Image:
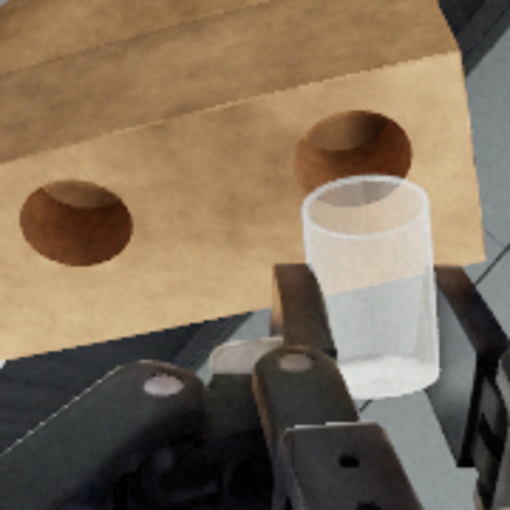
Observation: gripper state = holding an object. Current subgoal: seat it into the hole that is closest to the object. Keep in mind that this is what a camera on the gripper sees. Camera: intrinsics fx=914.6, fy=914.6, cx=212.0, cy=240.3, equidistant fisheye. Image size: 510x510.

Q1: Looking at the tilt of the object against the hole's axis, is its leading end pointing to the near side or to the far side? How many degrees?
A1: near side, 21 degrees
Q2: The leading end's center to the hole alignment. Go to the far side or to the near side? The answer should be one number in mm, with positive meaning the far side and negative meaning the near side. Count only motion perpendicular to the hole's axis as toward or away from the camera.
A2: 2
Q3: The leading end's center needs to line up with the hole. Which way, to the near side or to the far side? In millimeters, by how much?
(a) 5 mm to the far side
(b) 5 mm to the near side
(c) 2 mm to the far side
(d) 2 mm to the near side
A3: c
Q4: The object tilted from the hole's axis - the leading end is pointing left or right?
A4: right
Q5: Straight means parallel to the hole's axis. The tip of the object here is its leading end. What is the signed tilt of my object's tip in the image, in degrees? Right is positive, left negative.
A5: 7°
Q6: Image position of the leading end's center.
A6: [365, 206]
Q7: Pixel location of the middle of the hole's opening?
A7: [353, 160]
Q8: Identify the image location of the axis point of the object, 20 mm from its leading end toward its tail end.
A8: [372, 305]
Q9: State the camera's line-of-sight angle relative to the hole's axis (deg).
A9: 38 degrees
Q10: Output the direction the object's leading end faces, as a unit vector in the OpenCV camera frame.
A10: [0.01, -0.89, 0.45]
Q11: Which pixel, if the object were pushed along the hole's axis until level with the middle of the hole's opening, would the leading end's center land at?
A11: [353, 152]
